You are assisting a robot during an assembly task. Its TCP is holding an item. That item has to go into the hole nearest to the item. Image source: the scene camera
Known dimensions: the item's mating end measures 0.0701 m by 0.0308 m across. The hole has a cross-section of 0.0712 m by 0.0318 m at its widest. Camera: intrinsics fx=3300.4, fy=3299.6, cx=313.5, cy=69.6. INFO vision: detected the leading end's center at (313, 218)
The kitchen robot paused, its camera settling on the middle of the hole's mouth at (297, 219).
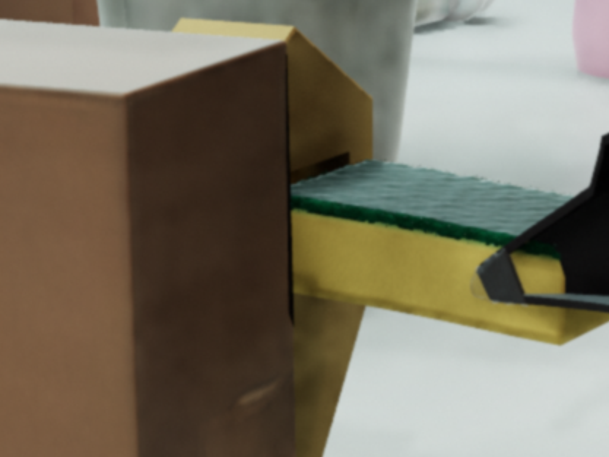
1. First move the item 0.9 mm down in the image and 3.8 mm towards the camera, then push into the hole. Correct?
No. Swing the item's rear end 4.2° up in the image, pivoting on its leading end. Then make that move, and slide it straight in.
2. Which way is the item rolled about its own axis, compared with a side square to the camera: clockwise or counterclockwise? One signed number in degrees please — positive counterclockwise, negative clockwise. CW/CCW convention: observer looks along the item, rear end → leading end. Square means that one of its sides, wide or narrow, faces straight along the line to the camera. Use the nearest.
14.6
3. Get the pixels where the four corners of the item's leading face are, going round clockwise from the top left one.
(263, 189), (367, 154), (360, 245), (257, 285)
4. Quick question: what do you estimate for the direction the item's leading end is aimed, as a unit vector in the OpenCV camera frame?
[-0.88, -0.14, 0.45]
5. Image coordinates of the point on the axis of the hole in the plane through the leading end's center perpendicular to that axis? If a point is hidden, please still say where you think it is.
(307, 220)
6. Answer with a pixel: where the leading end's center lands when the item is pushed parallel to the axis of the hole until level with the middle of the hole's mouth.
(303, 217)
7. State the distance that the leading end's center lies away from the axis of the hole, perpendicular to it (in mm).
3.9 mm
